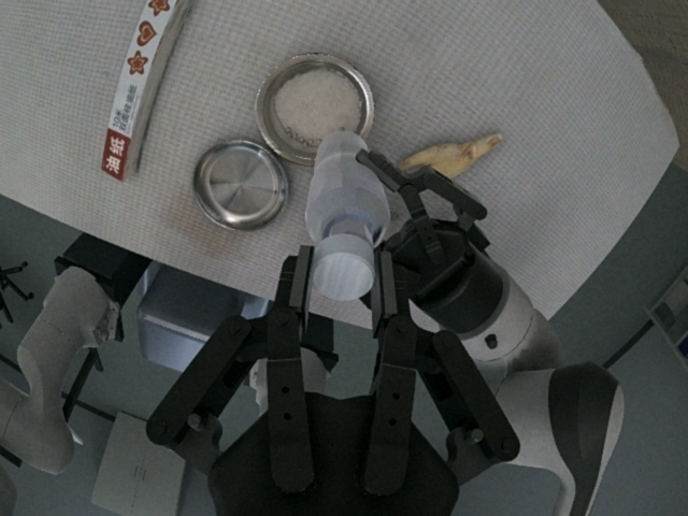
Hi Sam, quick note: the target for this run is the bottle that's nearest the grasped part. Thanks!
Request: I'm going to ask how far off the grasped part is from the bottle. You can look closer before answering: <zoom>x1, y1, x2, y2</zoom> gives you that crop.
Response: <zoom>270, 180, 400, 310</zoom>
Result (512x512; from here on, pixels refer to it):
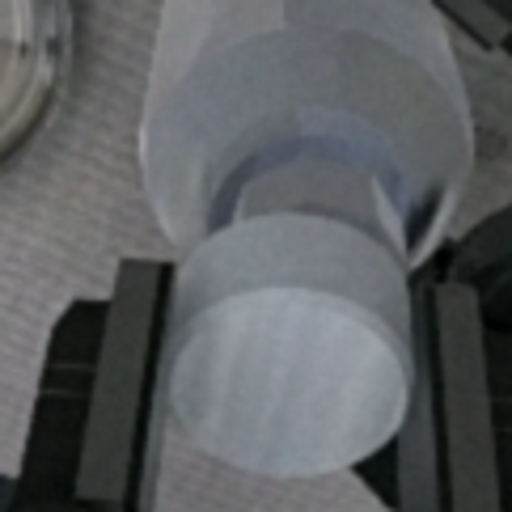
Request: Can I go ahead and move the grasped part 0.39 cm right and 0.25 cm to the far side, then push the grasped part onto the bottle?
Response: No. Tilt the grasped part's back end 4 deg right and 2 deg to the near side, pivoting on its leading end. Then make that move, and slide it straight on.
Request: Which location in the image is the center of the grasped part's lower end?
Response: (291, 309)
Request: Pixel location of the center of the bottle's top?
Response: (318, 281)
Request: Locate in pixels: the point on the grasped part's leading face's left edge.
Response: (174, 313)
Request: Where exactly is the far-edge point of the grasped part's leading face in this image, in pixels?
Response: (298, 395)
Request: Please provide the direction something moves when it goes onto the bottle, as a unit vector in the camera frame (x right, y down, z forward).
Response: [-0.03, -0.60, 0.80]
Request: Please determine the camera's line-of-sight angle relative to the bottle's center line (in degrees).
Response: 35
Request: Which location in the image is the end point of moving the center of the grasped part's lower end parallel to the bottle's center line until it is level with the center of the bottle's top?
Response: (289, 268)
